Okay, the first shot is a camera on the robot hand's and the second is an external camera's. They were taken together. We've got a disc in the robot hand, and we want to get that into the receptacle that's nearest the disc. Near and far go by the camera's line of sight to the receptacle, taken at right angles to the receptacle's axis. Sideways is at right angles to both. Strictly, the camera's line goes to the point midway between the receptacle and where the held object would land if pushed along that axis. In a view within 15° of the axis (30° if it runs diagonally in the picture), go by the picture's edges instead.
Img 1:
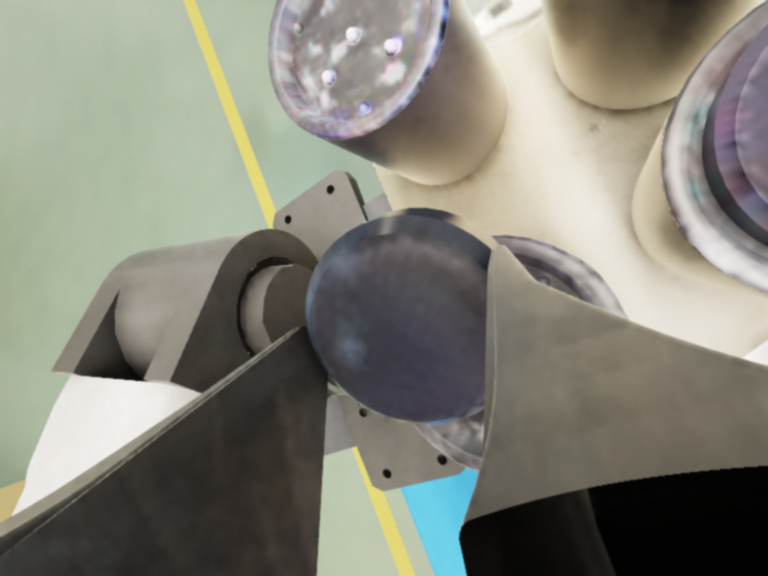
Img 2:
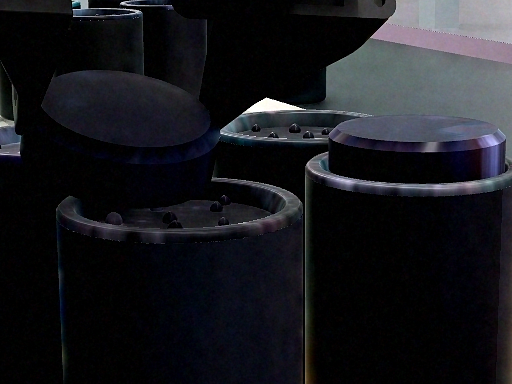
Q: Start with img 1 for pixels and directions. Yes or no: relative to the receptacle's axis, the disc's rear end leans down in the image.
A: yes
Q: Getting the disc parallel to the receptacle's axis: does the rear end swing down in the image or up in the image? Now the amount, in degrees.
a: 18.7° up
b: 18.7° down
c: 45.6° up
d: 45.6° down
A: a
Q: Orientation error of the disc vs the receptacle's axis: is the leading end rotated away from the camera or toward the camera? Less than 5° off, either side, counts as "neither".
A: neither
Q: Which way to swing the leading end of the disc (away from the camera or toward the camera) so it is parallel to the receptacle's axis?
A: toward
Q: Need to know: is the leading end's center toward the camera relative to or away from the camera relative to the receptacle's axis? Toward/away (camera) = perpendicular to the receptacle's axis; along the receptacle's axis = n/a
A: away
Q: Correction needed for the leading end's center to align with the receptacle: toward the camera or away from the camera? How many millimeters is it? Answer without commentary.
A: toward, 10 mm
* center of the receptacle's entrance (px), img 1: (493, 358)
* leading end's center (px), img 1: (418, 308)
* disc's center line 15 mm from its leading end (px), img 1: (407, 329)
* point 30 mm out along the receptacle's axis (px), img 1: (463, 386)
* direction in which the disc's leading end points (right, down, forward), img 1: [0.27, -0.31, 0.91]
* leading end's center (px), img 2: (117, 159)
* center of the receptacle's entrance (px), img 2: (179, 202)
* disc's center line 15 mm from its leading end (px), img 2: (124, 115)
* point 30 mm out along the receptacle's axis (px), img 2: (177, 100)
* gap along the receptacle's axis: 10 mm
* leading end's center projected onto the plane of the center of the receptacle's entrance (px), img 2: (118, 191)
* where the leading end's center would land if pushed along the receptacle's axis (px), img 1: (431, 305)
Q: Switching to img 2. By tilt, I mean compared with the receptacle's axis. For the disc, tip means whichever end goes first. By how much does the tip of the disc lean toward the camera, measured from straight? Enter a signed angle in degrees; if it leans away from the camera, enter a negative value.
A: -16.1°
